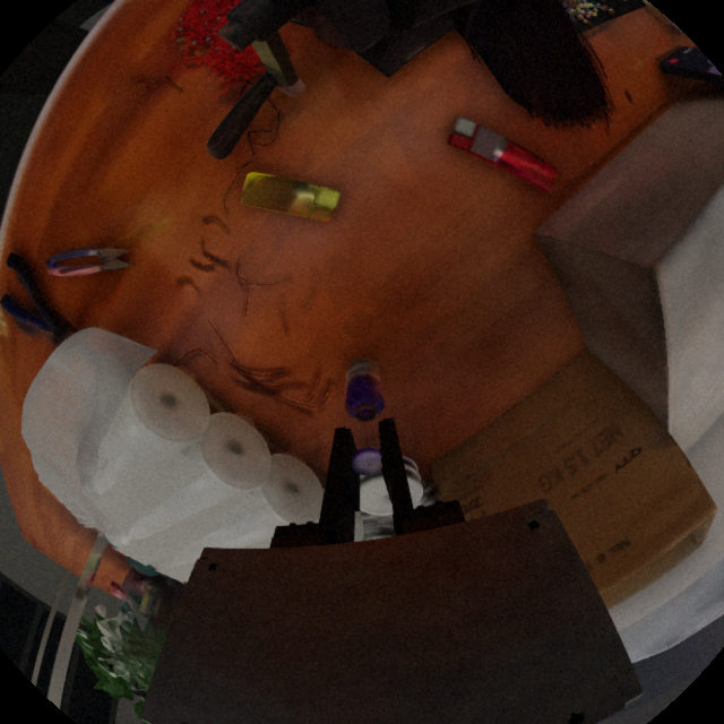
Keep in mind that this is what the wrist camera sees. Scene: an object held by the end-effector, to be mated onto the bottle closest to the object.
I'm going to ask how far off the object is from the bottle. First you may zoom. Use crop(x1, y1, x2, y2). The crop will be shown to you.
crop(330, 390, 450, 510)
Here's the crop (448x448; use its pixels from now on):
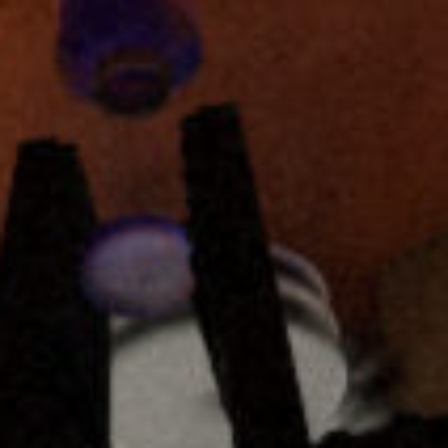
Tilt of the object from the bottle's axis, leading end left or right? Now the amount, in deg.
2° right
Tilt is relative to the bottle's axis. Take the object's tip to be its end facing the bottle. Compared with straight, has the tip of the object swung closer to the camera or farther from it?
farther
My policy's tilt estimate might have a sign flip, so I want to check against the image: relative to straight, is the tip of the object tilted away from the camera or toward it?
The tip is tilted away from the camera.
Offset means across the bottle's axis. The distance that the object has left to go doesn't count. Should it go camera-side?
Yes.
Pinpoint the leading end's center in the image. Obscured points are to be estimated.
(140, 252)
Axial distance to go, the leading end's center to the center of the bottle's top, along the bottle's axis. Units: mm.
29.7 mm
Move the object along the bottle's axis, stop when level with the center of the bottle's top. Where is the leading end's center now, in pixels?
(130, 120)
